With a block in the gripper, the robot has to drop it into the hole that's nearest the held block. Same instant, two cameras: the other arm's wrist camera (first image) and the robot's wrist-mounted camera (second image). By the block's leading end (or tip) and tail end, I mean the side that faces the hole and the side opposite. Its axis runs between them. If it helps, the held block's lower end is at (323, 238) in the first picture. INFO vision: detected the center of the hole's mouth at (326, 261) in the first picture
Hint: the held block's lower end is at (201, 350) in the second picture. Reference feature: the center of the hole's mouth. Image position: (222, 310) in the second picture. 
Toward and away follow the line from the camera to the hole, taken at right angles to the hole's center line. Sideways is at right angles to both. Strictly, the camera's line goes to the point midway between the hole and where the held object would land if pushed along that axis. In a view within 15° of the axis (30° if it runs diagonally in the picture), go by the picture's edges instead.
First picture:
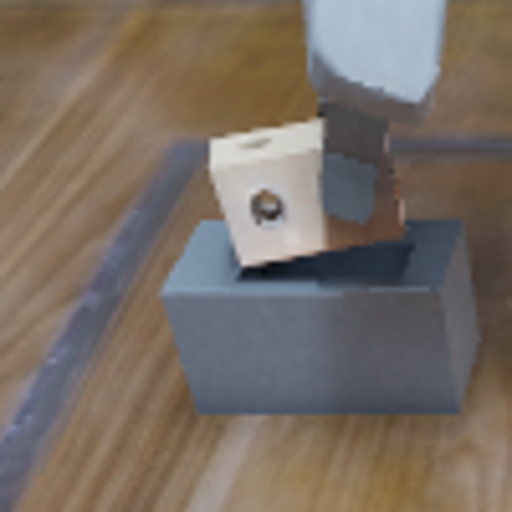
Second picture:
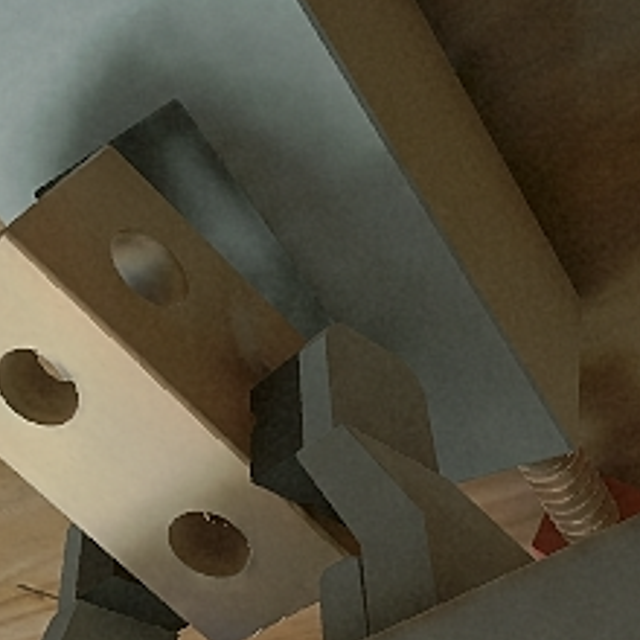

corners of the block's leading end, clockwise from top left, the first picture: (242, 239), (402, 208), (406, 236), (240, 268)
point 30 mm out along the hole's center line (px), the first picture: (305, 164)
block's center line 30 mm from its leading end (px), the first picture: (295, 136)
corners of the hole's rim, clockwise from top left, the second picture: (31, 192), (177, 96), (403, 422), (256, 471)
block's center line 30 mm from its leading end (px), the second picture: (125, 468)
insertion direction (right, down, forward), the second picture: [0.29, -0.63, 0.72]
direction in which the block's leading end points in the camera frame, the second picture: [0.31, -0.56, 0.77]
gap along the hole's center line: 8.2 mm
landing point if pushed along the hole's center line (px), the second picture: (217, 320)
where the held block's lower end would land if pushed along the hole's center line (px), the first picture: (328, 263)

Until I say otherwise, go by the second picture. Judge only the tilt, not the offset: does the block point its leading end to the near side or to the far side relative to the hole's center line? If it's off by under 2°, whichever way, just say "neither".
far side

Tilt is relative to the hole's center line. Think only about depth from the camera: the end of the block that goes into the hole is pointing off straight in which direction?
Away from the camera

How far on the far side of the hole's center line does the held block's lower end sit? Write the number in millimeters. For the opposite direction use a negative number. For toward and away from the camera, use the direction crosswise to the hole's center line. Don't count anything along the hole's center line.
2.2

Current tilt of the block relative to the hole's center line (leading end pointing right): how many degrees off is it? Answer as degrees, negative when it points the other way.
3

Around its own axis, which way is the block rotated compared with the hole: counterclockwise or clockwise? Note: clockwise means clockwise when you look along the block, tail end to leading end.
counterclockwise
